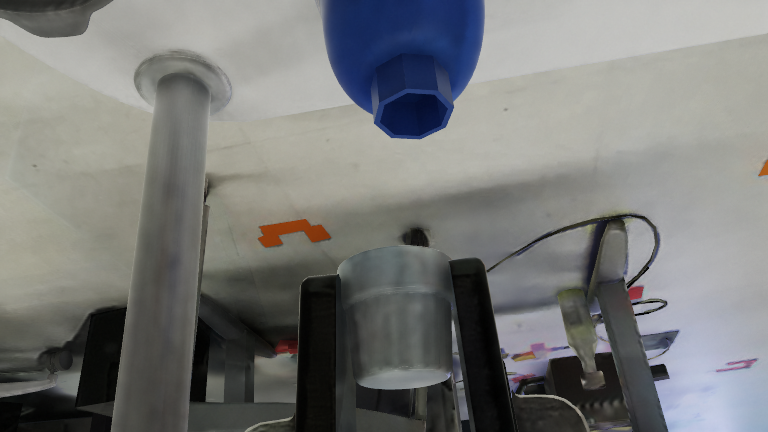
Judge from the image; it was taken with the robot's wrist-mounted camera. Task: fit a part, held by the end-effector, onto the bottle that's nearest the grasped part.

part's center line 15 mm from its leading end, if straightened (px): (401, 336)
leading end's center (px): (395, 268)
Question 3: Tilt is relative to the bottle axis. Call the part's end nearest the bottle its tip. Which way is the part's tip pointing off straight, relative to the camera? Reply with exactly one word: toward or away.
toward
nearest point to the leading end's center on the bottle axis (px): (431, 260)
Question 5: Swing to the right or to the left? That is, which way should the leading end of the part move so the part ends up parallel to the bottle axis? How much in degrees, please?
1° left
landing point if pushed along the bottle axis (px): (382, 124)
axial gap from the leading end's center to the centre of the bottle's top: 39 mm
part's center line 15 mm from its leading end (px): (400, 337)
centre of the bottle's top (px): (413, 115)
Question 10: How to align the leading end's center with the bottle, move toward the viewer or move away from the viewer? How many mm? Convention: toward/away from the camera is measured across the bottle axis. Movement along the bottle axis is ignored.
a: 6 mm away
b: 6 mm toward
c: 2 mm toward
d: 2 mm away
c
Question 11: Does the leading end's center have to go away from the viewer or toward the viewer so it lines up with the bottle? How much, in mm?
2 mm toward
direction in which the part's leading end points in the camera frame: [-0.07, -0.89, 0.45]
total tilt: 4°
